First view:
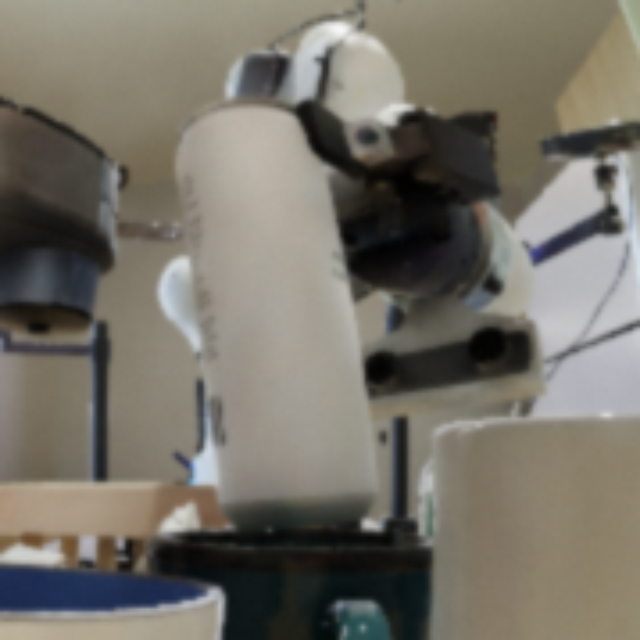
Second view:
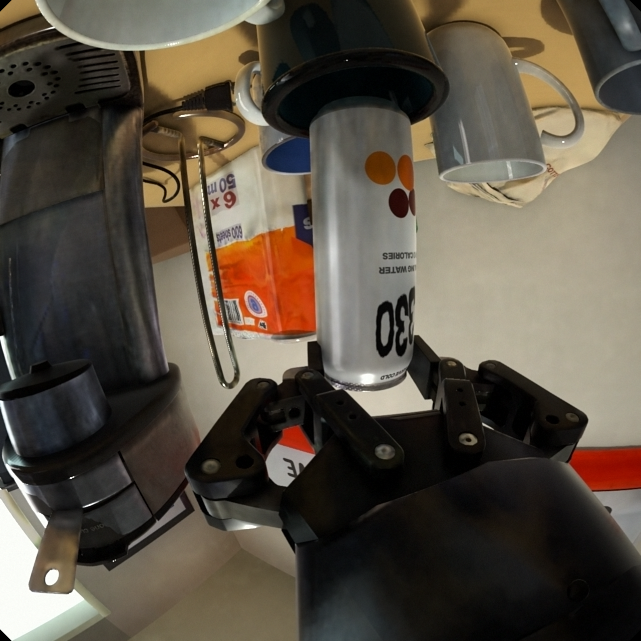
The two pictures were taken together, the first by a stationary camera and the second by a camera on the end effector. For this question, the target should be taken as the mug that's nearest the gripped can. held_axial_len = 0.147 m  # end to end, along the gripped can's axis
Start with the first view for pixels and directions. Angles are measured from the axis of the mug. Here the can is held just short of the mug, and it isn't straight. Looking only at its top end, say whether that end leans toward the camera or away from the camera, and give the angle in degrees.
Away from the camera, 2°
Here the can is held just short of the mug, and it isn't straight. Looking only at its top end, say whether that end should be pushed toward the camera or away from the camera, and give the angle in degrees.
Toward the camera, 2°
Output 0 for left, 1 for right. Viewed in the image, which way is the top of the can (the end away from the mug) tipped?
0
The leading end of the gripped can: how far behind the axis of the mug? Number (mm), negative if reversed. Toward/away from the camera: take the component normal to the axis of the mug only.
0.0
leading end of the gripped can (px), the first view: (300, 524)
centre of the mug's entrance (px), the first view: (298, 538)
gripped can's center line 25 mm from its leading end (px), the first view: (294, 450)
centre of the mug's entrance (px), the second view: (356, 107)
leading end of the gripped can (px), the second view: (359, 113)
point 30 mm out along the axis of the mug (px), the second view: (365, 155)
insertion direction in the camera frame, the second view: [-0.15, -0.97, -0.21]
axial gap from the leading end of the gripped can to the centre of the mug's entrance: 4.6 mm
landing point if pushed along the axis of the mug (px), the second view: (357, 106)
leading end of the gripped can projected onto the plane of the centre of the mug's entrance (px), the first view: (300, 538)
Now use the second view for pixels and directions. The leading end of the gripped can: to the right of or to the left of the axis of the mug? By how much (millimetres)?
0.7 mm right
